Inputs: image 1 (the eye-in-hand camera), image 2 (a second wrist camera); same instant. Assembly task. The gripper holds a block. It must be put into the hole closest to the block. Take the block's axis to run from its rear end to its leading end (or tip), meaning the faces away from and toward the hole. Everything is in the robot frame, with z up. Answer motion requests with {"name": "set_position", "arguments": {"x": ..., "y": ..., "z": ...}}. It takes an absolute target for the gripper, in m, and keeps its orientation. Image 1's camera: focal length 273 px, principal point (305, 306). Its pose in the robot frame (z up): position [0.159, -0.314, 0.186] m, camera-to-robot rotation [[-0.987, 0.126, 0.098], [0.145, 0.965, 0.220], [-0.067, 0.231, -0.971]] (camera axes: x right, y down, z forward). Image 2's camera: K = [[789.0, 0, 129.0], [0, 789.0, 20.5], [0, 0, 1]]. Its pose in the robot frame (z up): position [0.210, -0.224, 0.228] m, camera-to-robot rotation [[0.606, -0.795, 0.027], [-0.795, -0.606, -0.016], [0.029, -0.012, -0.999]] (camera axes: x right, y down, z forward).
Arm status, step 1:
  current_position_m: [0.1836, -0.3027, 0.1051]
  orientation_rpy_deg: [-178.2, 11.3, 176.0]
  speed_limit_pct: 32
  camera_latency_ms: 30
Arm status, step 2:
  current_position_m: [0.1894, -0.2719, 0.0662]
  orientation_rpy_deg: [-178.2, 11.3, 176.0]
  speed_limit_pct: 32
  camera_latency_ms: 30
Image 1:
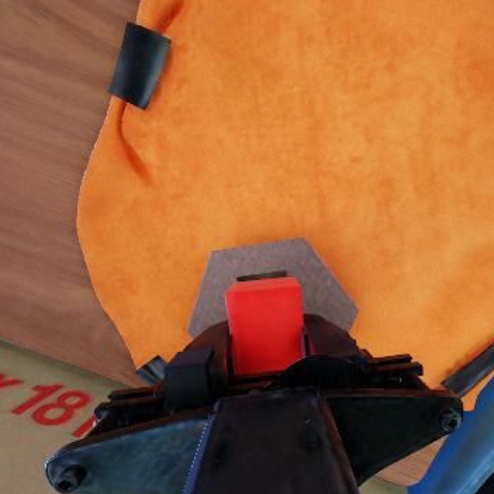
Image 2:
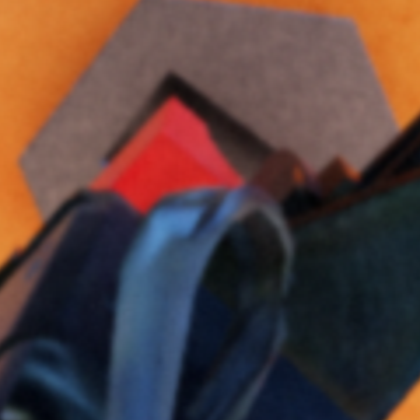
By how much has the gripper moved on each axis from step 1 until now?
[0.0058, 0.0308, -0.0389]
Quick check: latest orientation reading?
[-178.2, 11.3, 176.0]
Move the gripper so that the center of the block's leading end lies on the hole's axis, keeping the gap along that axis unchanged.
{"name": "set_position", "arguments": {"x": 0.1952, "y": -0.2723, "z": 0.0662}}
